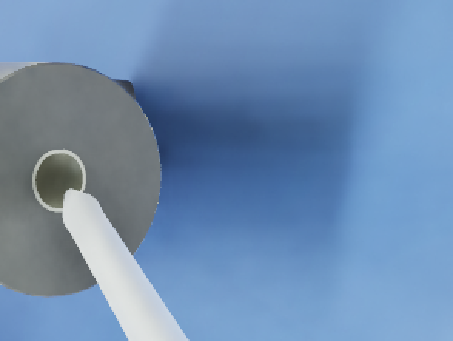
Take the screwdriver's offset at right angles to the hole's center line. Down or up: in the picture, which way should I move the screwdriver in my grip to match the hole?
up
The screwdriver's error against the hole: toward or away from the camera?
Away
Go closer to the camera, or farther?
Closer.
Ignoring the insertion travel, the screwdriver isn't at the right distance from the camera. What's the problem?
It's too far from the camera.
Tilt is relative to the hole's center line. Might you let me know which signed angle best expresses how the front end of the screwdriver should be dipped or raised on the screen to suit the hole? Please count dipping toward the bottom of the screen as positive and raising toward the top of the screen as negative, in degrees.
+13°
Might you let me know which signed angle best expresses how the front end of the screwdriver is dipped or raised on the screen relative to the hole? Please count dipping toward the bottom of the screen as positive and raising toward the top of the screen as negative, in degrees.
-13°
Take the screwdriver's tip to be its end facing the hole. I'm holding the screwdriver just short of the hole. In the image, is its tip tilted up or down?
Up
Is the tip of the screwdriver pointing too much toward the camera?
No
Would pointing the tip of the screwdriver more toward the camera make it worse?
No
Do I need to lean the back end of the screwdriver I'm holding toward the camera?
No.
